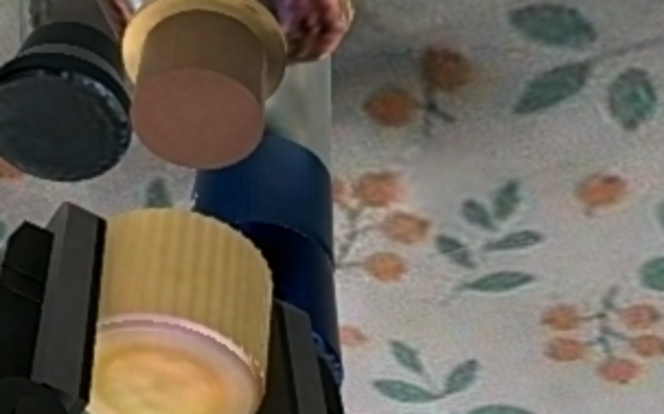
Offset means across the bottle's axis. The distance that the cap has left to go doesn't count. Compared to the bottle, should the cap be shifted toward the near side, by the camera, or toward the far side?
Toward the far side, 3.3 mm.

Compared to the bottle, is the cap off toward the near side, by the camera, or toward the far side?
Toward the near side, 3.3 mm.
